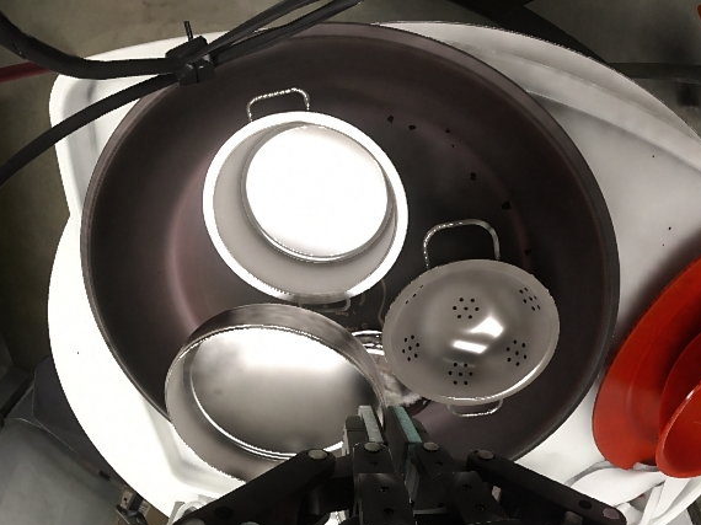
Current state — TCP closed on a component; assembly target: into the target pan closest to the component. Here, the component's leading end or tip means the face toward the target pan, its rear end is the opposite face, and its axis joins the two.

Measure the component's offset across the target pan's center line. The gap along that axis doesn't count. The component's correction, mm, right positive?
16 mm

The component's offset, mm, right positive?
-16 mm

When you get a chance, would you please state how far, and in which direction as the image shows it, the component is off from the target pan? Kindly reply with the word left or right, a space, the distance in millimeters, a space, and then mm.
left 16 mm

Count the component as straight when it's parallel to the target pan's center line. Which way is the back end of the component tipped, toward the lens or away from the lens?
Toward the lens

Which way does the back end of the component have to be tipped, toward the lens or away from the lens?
Away from the lens

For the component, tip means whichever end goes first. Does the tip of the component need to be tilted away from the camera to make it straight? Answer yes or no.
no

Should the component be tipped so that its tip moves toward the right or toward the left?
Its tip should move toward the right.

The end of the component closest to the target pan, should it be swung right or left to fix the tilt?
It should be swung right.
